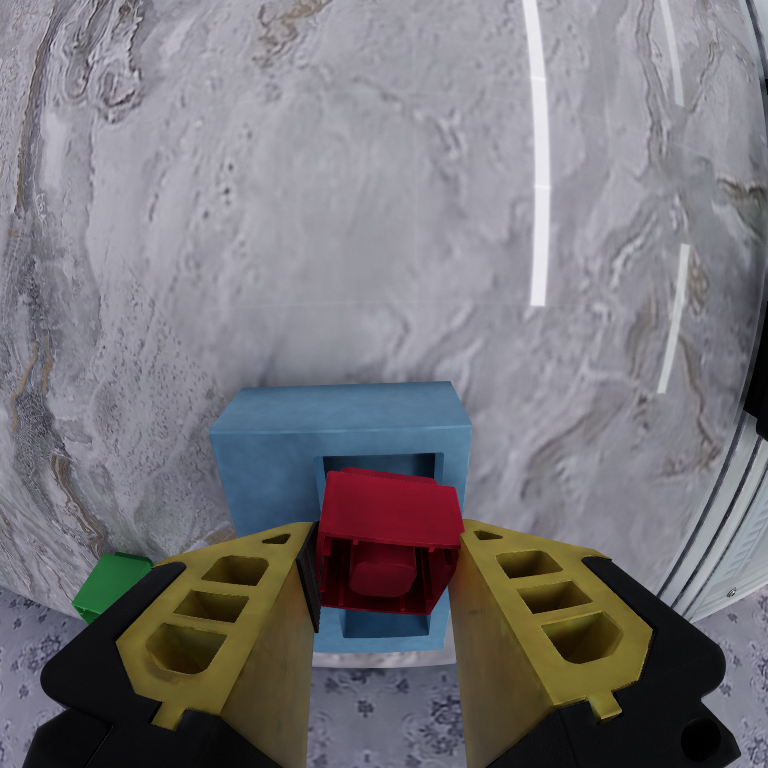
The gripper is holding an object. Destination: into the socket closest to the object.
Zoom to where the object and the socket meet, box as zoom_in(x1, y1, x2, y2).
zoom_in(250, 430, 500, 680)
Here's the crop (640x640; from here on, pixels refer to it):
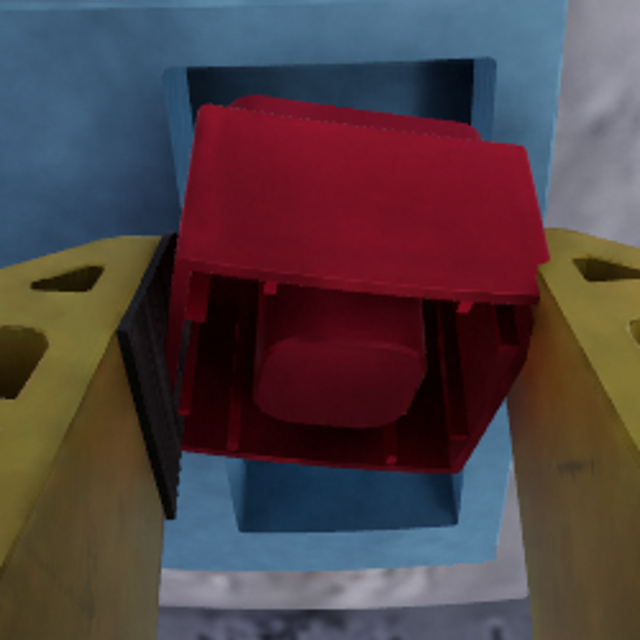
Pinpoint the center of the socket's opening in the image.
[334, 194]
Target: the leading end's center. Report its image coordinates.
[336, 197]
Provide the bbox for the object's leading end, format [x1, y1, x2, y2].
[201, 87, 489, 285]
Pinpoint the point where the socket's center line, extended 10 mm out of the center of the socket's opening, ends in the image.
[335, 253]
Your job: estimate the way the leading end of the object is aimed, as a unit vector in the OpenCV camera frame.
[-0.01, -0.47, 0.88]
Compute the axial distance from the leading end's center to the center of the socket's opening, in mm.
5.2 mm
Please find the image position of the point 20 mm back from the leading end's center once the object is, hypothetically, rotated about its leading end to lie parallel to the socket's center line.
[340, 333]
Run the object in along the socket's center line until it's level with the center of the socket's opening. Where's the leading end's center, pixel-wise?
[335, 168]
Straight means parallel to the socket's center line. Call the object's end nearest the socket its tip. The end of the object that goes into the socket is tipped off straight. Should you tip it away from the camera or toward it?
away
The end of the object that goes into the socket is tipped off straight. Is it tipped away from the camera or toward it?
toward
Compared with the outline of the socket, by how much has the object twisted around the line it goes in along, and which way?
Clockwise, 12.2°.
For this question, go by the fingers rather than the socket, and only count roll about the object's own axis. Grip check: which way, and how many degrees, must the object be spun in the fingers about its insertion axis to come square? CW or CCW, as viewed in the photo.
CCW 10.6°
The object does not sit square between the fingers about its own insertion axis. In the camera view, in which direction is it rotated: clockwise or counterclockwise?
Clockwise
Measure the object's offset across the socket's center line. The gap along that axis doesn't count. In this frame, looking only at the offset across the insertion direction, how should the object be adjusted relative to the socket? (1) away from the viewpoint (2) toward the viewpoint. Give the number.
1
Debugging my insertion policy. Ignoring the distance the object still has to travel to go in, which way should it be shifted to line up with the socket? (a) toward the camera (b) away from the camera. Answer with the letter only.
b
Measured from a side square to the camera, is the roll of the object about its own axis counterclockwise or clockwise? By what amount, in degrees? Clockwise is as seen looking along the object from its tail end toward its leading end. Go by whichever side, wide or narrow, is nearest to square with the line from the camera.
Clockwise, 11.0 degrees
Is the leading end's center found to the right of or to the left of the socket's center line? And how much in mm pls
Right, 0.3 mm
